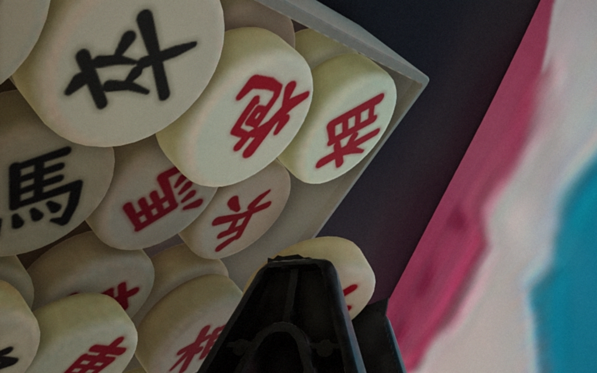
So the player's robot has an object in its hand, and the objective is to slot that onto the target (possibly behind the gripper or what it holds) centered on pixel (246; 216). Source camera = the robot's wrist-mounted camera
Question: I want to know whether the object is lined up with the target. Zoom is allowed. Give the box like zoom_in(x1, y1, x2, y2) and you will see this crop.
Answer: zoom_in(100, 73, 400, 373)
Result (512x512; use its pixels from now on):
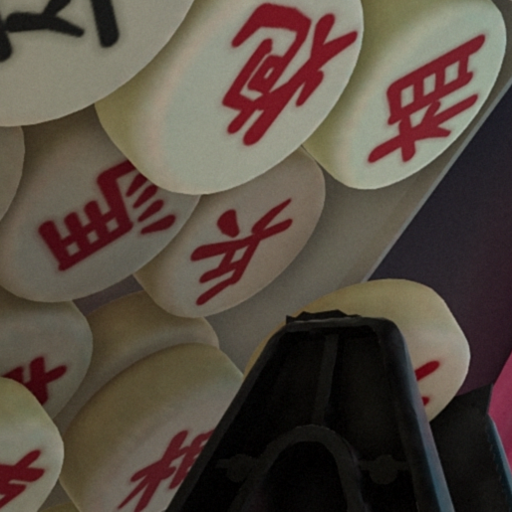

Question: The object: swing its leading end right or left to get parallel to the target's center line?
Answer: Left

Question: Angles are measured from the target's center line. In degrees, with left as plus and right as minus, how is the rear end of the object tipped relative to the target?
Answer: +14°

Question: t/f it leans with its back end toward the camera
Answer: true

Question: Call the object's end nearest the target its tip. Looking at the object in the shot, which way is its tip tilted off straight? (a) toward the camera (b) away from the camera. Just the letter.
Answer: b

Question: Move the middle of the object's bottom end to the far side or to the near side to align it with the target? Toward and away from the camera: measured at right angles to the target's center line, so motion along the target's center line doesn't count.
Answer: Near side

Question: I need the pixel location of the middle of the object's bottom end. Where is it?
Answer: (341, 346)

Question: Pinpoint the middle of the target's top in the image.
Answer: (249, 245)

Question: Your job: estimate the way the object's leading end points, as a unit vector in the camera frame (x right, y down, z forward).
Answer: [-0.39, -0.70, 0.60]

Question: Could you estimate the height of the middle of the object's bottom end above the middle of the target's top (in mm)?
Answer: 17.2

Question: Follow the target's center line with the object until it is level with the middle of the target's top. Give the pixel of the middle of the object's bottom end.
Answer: (255, 253)

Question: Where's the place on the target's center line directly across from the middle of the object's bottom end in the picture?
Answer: (336, 339)

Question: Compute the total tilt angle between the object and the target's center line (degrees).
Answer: 16
